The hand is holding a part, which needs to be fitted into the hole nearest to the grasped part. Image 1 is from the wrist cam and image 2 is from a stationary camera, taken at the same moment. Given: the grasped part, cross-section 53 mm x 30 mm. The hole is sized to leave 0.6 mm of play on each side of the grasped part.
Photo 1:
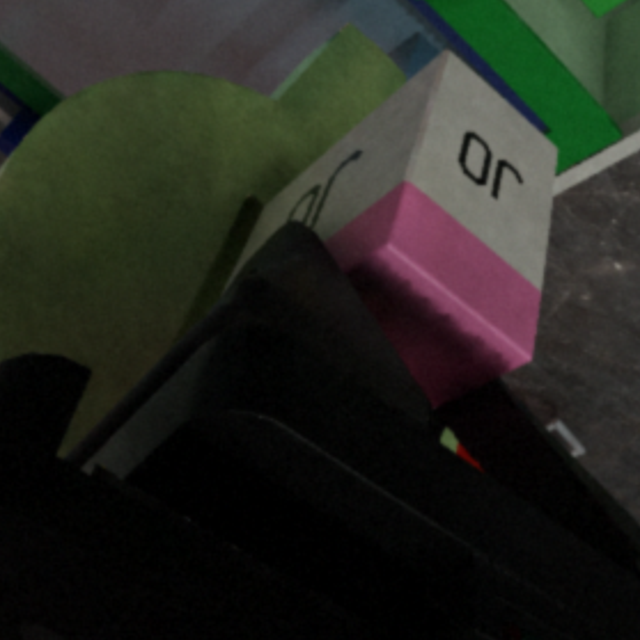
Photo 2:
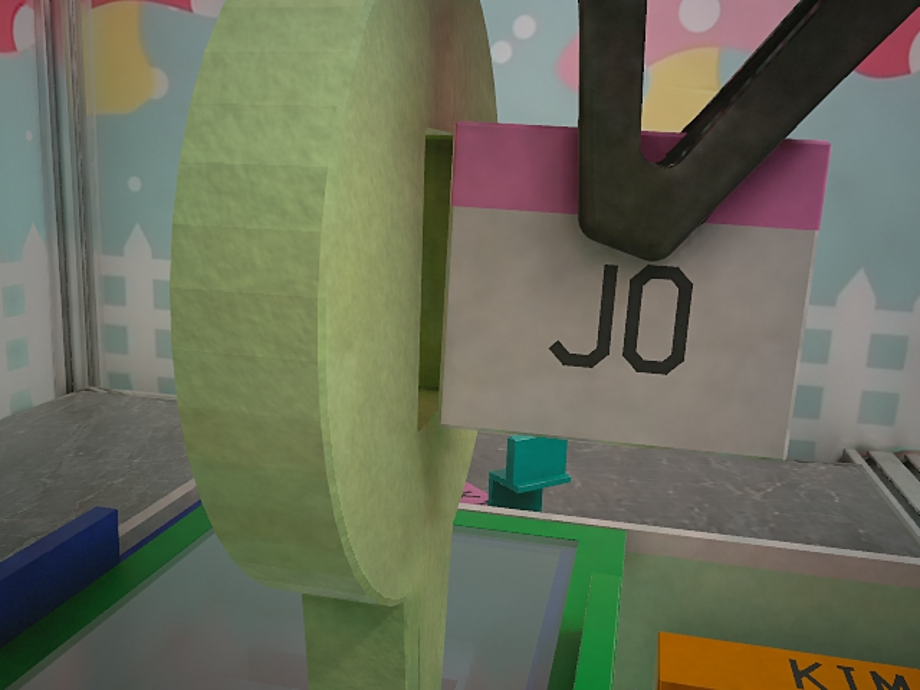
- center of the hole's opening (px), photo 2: (442, 276)
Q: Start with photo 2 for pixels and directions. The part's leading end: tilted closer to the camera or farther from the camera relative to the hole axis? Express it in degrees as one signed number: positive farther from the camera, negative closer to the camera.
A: -4
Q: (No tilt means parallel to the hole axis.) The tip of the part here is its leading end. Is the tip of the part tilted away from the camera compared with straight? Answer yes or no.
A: no
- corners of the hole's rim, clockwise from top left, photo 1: (248, 192), (347, 275), (276, 469), (153, 381)
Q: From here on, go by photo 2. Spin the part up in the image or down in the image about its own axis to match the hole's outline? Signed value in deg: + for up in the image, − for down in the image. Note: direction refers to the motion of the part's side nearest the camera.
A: 0
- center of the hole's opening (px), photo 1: (261, 322)
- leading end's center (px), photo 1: (280, 331)
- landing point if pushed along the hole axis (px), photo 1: (270, 336)
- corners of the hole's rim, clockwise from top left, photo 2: (425, 126), (465, 135), (456, 392), (417, 433)
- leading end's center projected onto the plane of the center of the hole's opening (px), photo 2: (438, 269)
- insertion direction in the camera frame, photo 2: [-0.97, -0.08, 0.21]
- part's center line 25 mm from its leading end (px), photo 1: (356, 279)
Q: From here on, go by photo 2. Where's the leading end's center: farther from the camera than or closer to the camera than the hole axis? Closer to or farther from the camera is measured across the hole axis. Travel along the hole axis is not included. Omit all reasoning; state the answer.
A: closer
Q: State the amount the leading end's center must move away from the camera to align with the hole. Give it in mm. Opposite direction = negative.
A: 3.2
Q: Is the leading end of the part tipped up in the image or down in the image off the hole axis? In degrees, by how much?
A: 1° up
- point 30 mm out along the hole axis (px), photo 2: (599, 286)
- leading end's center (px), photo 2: (457, 270)
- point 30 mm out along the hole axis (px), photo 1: (357, 269)
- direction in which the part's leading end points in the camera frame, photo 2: [-0.99, -0.09, 0.13]
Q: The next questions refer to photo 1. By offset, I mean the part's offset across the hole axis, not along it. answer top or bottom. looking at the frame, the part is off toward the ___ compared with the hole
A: bottom
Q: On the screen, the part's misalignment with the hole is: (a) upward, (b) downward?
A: (b) downward
